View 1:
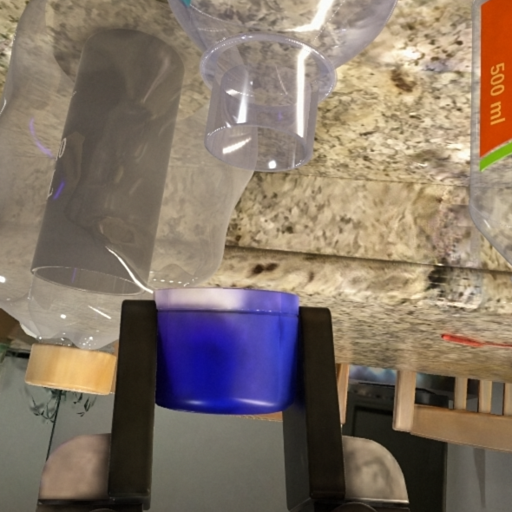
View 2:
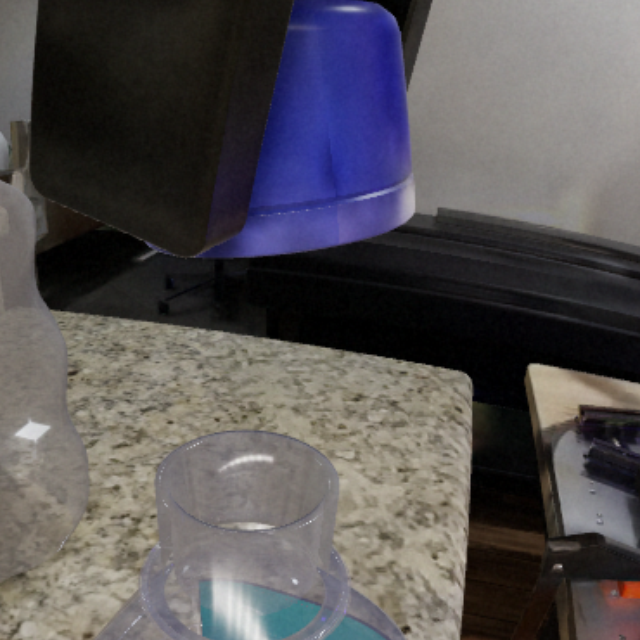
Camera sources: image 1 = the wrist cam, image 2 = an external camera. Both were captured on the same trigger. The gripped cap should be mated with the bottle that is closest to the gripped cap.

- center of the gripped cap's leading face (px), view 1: [225, 293]
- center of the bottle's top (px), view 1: [258, 149]
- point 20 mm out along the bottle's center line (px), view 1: [247, 230]
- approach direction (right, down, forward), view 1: [0.13, -0.95, 0.30]
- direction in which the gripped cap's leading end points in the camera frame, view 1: [0.03, -0.98, 0.18]
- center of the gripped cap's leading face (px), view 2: [278, 216]
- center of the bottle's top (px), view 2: [247, 478]
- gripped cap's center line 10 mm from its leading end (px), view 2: [267, 130]
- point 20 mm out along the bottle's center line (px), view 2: [250, 341]
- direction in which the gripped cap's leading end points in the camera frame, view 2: [0.12, 0.81, 0.57]
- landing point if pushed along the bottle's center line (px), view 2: [267, 470]
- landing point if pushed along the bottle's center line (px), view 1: [246, 144]
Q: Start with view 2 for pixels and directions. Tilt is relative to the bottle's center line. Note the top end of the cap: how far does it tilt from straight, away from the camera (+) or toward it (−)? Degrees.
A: -2°
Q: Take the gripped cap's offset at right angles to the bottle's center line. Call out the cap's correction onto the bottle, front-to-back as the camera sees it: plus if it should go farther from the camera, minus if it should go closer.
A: -1.9 mm
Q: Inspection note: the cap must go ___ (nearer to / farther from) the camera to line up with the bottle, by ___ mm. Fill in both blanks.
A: Nearer to, 1.9 mm
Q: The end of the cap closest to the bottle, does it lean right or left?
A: It leans right.
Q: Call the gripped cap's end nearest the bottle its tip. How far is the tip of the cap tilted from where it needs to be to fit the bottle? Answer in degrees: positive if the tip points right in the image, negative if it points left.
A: +9°
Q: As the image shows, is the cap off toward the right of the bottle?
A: Yes
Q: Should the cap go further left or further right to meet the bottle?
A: left
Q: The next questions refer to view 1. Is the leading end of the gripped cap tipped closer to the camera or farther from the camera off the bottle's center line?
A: closer
